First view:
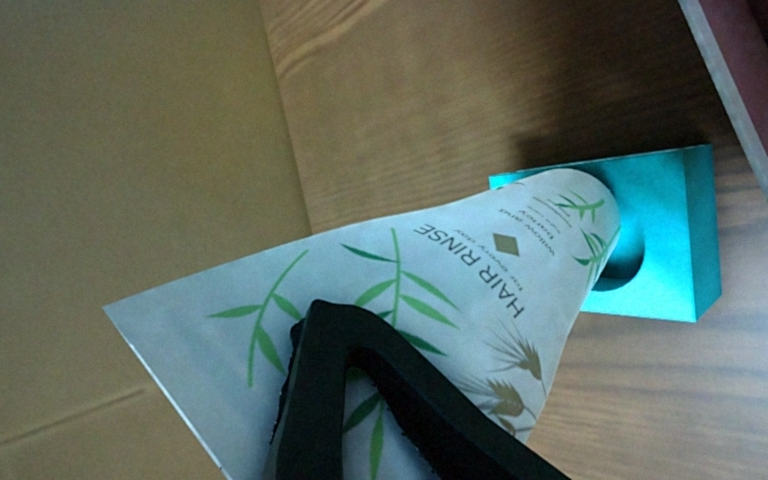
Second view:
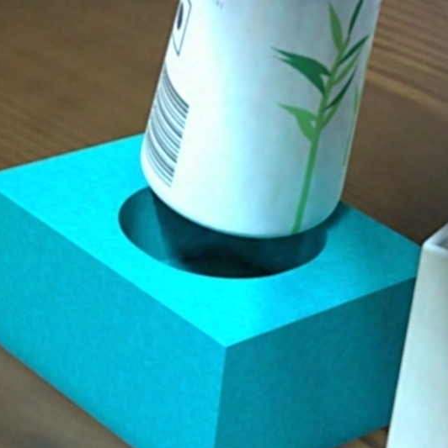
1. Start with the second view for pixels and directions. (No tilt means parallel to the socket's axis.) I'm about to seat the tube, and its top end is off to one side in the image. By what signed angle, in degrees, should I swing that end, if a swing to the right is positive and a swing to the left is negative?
-5°

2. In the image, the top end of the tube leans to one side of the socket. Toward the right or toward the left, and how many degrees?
Toward the right, 5°

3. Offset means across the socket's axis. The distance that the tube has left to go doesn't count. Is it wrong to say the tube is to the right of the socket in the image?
No

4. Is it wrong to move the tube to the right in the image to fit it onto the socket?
Yes

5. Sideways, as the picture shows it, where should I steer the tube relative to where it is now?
Further left

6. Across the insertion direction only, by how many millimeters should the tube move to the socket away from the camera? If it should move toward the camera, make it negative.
-11 mm

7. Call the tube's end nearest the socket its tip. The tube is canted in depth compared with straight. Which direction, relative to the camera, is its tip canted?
Away from the camera
